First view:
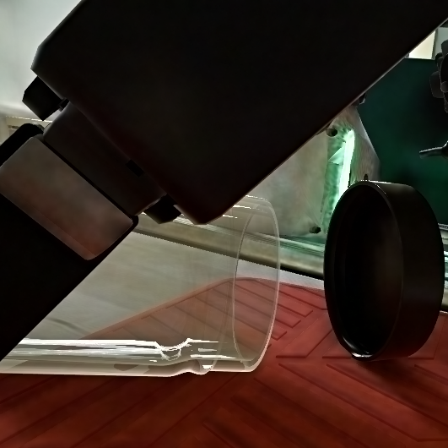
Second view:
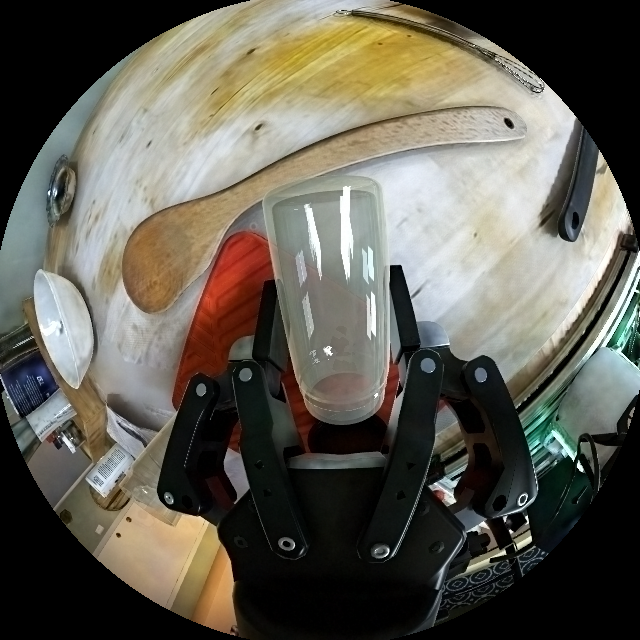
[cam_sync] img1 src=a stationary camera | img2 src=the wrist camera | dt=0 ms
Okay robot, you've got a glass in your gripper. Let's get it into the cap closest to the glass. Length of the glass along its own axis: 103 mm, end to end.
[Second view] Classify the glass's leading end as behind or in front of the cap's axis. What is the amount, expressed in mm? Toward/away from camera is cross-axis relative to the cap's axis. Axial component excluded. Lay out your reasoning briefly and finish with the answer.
The second view: leading end at [344, 394], cap at [347, 434]
The first view: leading end at [253, 285], cap at [357, 272]
Let g be the gap along the axis, d the offset away from the second view's camera, and s the offset to the right in the second view
s ≈ 0.4 mm
In the second view it looks 22.8 mm out along the axis: 0.68 g + 0.73 d = 22.8
In the first view it looks 3.3 mm across the axis (down is positive): 0.99 d - 0.17 s = 3.3
Solving: g = 29.9 mm, d = 3.4 mm
So: 3.4 mm behind
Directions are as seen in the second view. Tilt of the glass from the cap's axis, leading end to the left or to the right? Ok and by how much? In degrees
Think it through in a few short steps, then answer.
Leading end at [344, 394]
50 mm back along its center line: [336, 311]
If it were straight, that would be at [333, 307]
The difference has a component of 2.4 px to the right
At about 2.19 px/mm, that's 2.4 / 2.19 = 1.1 mm
Its tail end leans asin(1.1 / 50) = 1° that way, so its leading end points to the left
So: 1° left
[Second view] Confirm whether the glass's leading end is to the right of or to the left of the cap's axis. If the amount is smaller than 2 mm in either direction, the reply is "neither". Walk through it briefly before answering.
Leading end at [344, 394], cap at [347, 434]
Gap along the axis ≈ 29.9 mm
Pushed straight in, it lands at [348, 430]
Its miss has a component of 0.7 px to the right
Scale that way ≈ 1.61 px/mm
Offset = 0.7 / 1.61 = 0.4 mm
So: neither
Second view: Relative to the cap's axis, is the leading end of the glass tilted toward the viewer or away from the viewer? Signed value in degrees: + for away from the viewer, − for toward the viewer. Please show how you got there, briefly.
Leading end at [344, 394]
50 mm back along its center line: [336, 311]
If it were straight, that would be at [333, 307]
The difference has a component of 3.3 px toward the viewer
At about 0.57 px/mm, that's 3.3 / 0.57 = 5.8 mm
Its tail end leans asin(5.8 / 50) = 7° that way, so its leading end points away from the viewer
So: +7
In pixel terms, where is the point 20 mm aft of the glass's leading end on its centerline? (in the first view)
[171, 277]
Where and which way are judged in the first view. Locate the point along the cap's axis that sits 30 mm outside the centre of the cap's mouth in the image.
[253, 273]
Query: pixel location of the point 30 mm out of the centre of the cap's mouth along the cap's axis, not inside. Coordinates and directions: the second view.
[343, 397]
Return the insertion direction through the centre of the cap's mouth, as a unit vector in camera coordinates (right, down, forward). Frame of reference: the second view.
[0.14, 0.94, 0.30]
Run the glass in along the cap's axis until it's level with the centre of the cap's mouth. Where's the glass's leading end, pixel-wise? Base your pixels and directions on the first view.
[356, 284]
